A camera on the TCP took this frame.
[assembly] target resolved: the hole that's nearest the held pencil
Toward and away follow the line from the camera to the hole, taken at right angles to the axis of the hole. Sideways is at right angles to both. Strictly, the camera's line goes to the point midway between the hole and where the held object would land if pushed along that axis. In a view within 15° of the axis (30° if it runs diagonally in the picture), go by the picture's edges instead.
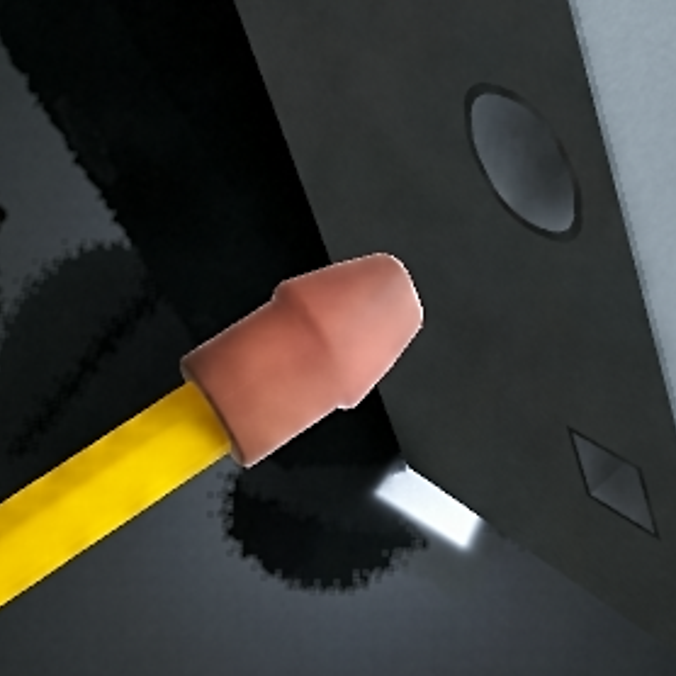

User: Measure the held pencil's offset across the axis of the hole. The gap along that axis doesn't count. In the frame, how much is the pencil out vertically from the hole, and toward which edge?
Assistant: 3 mm, toward the bottom edge

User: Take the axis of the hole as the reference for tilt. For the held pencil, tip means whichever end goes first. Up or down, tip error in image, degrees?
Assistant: Down 3.3°

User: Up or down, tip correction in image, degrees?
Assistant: Up 3.3°

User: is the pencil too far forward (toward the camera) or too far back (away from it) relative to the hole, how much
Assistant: too far forward, 3 mm

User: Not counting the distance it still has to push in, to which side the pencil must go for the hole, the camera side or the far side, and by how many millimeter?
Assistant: To the far side, 3 mm.

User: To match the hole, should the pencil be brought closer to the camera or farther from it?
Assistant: Farther

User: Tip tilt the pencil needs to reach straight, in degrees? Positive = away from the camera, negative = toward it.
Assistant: +7.7°

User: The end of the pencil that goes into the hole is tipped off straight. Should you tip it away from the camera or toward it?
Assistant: away
